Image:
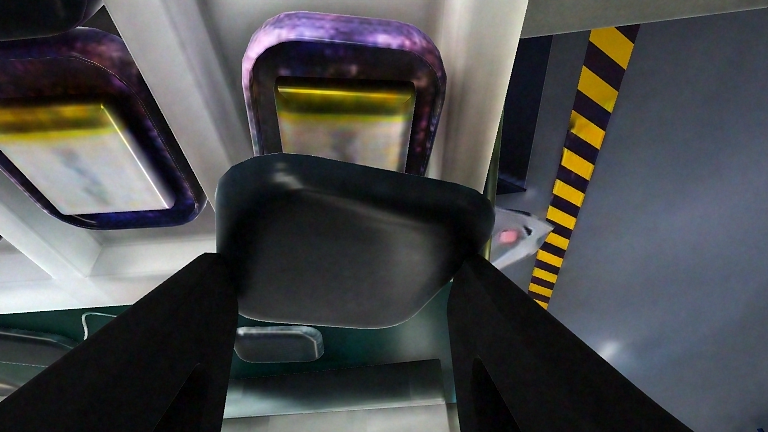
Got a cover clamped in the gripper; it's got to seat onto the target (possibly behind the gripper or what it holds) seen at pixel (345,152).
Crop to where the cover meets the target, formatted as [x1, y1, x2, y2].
[200, 0, 600, 400]
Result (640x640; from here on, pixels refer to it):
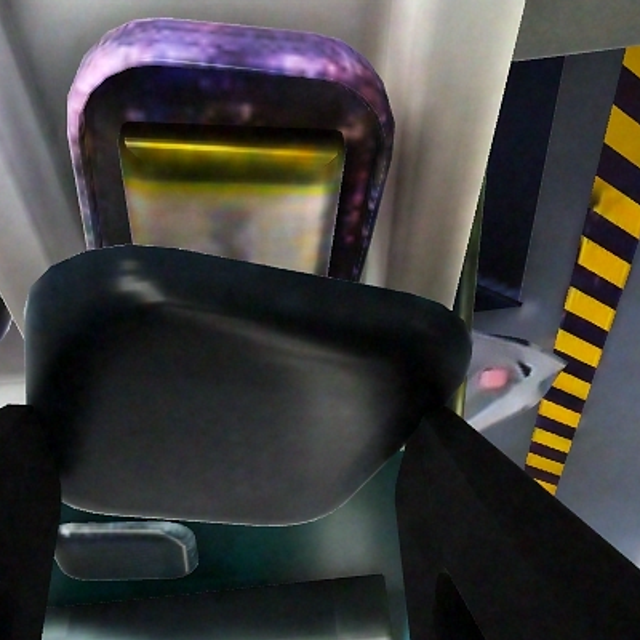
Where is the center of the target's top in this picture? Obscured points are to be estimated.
[233, 244]
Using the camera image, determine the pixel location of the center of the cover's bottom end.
[227, 416]
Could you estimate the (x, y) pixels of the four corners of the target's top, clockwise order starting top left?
[113, 138], [349, 148], [322, 323], [141, 319]
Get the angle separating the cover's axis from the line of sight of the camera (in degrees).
60.9
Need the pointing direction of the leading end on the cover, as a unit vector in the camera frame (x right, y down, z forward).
[-0.04, -0.81, 0.58]
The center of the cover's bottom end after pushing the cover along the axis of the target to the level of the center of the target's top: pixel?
[232, 244]
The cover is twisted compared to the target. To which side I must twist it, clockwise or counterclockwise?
Counterclockwise
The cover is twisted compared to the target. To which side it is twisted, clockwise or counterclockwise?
Clockwise
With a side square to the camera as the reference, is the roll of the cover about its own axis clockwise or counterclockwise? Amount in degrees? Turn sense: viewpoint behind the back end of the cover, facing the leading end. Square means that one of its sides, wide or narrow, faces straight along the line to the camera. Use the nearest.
12.6° clockwise
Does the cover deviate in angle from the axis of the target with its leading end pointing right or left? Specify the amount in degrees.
0.4° left
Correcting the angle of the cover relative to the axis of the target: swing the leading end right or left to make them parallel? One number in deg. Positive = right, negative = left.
0.4
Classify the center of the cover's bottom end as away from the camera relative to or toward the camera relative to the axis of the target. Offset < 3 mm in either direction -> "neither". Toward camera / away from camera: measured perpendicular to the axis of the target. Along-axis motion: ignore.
neither
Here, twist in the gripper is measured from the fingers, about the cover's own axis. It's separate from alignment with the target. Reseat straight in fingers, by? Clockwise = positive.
-13.9°
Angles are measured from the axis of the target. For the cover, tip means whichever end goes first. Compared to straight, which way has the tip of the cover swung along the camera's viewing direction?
Toward the camera
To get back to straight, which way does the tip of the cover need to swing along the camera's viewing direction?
Away from the camera
